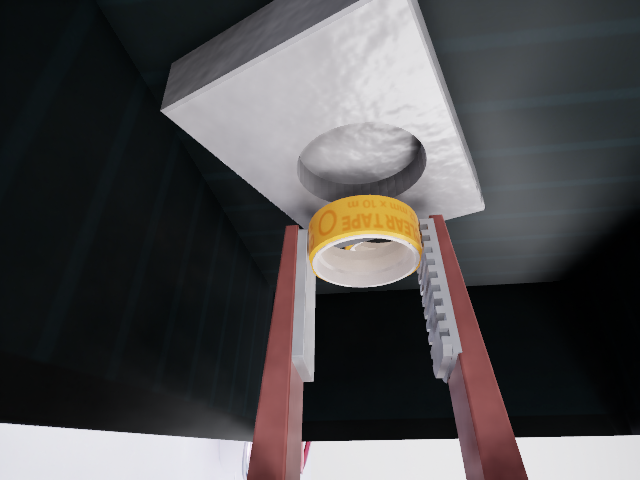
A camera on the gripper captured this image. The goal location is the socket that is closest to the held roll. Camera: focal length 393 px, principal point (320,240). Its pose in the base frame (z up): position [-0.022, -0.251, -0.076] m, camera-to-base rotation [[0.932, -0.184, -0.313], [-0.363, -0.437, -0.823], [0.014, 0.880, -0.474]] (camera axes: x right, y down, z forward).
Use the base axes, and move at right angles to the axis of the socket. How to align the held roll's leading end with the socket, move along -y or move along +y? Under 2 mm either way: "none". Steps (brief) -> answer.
Move right ≈ 0.8 mm, along [0.97, -0.23, 0.00]
Move farther from the camera ≈ -21.3 mm, along [-0.23, -0.97, 0.00]
y: 0.8 × -0.23 + -21.3 × -0.97 = 20.5 mm
Answer: +y
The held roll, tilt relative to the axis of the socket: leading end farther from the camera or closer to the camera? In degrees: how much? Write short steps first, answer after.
If it were straight, the held roll would be seen about 60° from end-on
It's seen about 56° from end-on
Its rear end leans 60 - 56 = 4° closer to the camera, so its leading end points farther from the camera
Answer: Farther, 4 deg
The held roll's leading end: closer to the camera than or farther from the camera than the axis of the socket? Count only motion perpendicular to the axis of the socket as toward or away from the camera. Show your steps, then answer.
Leading end at (362,227), socket at (360,169)
Gap along the axis ≈ 6.1 mm
Pushed straight in, it lands at (361,210)
Its miss has a component of 40.7 px farther from the camera
Scale that way ≈ 1.91 px/mm
Offset = 40.7 / 1.91 = 21.3 mm
Answer: Farther
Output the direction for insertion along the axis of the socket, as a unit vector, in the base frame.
[0.00, 0.00, -1.00]
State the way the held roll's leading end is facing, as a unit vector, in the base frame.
[-0.02, -0.07, -1.00]
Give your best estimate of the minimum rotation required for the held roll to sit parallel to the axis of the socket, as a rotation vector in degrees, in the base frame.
[4, -1, 0]
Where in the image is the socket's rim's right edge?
(426,163)
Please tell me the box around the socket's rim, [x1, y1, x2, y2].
[297, 122, 426, 204]
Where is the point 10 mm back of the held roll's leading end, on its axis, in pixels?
(364,254)
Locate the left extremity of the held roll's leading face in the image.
(309,231)
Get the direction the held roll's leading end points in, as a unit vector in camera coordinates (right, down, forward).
[0.00, -0.84, 0.54]
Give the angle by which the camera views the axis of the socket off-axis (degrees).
52 deg
